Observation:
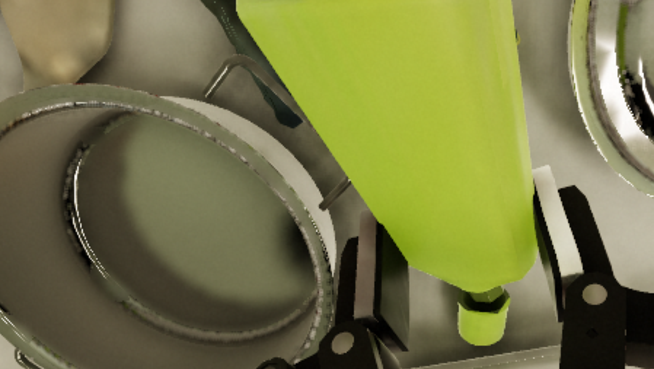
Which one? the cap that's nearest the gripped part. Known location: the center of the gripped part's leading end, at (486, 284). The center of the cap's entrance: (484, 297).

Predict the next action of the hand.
Tilt the gripped part's rear end 12.2° right and 26.3° farther from the camera, pivoting on its leading end. Then push it straight in.
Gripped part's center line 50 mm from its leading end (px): (453, 202)
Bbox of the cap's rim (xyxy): [462, 284, 505, 312]
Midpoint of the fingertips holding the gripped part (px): (458, 202)
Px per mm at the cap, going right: 2.7
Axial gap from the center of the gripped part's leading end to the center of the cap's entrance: 6.0 mm
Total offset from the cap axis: 0.4 mm
